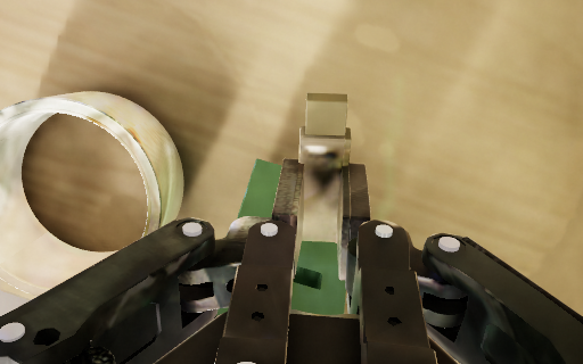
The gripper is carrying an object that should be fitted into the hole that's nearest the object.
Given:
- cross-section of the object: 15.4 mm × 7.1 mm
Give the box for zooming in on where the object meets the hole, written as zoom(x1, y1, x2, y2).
zoom(180, 84, 460, 364)
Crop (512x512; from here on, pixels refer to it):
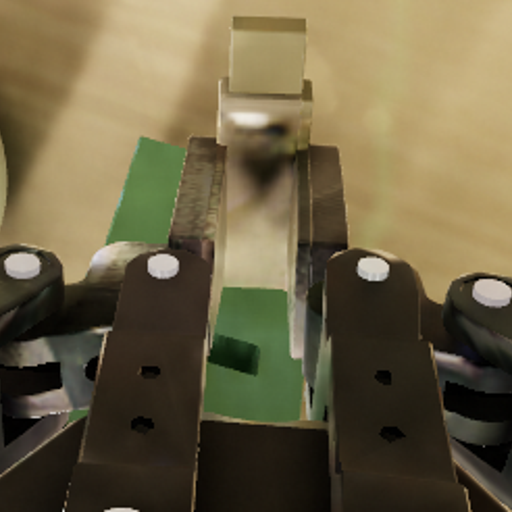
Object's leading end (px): (253, 277)
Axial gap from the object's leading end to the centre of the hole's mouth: 19.7 mm
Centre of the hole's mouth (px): (218, 349)
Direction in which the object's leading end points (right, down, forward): [-0.02, 0.77, 0.64]

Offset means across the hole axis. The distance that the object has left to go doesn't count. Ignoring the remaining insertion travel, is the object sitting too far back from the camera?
Yes.

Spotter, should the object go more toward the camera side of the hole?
Yes

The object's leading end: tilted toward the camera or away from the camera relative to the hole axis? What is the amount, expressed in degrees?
Away, 4°

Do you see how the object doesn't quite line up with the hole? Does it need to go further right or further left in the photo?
It needs to go further left.

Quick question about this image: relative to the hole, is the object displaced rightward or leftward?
It's displaced rightward.

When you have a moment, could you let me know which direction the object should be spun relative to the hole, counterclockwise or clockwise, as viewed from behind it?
Clockwise

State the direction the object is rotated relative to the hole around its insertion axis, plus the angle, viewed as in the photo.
counterclockwise, 7°
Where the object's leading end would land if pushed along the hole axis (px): (226, 345)
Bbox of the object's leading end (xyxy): [212, 263, 294, 292]

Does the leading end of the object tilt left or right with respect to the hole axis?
Right
